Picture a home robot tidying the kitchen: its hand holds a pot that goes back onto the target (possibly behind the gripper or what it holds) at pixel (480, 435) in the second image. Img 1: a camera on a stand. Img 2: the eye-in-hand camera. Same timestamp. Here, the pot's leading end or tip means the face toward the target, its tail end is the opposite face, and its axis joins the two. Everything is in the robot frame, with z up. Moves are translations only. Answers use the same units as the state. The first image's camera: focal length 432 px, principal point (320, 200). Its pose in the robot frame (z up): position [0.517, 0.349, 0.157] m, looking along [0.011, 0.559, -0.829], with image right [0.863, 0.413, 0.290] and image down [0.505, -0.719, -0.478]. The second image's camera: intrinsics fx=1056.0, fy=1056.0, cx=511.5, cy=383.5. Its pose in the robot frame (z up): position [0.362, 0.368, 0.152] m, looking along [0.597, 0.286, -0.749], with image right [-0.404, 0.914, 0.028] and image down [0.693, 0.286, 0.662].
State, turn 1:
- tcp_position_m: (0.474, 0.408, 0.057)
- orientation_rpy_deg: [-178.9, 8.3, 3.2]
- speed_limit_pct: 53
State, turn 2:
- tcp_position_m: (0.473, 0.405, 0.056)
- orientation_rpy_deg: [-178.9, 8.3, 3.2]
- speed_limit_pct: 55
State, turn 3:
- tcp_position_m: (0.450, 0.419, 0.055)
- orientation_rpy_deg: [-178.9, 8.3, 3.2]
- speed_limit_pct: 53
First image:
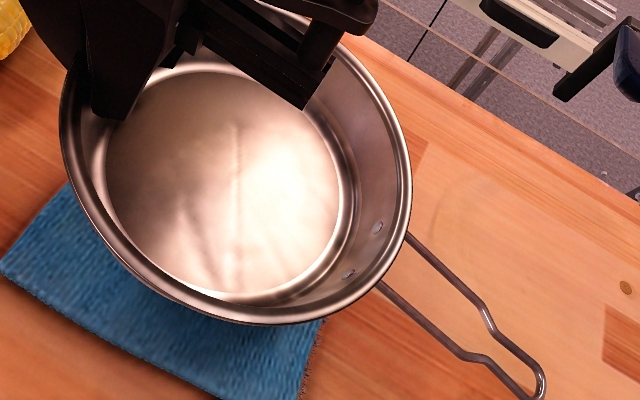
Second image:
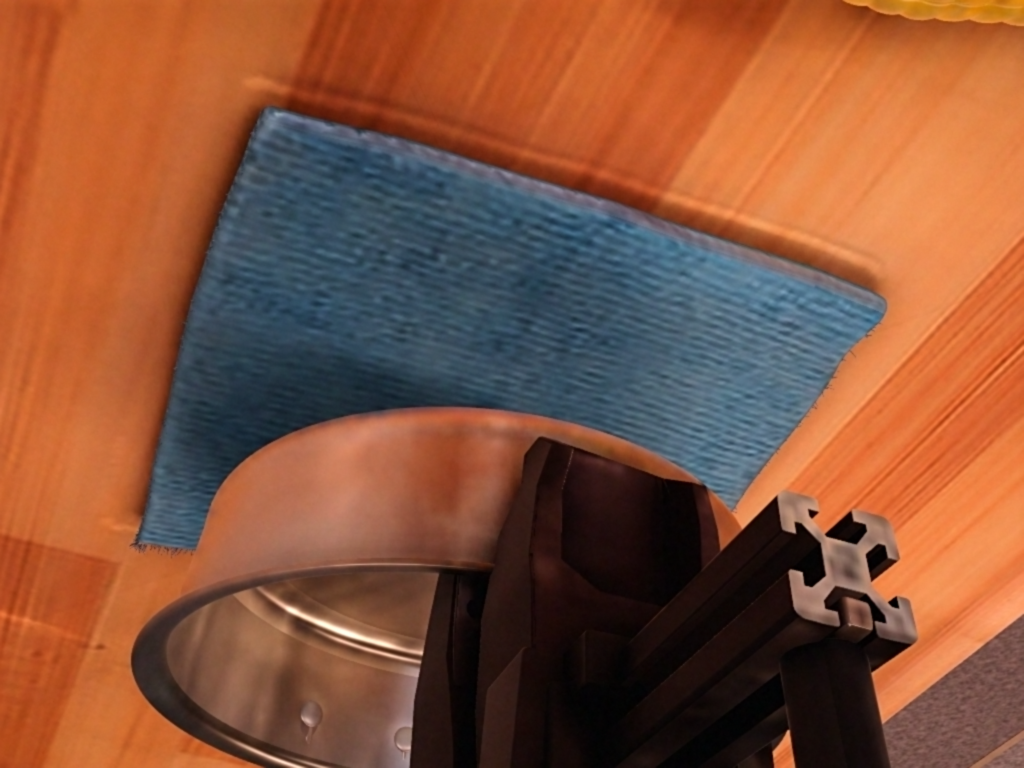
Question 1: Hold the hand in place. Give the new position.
(0.450, 0.419, 0.055)

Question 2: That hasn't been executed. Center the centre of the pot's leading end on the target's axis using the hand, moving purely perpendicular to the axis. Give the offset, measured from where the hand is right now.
(-0.001, 0.000, 0.000)

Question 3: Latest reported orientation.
[-178.9, 8.3, 3.2]
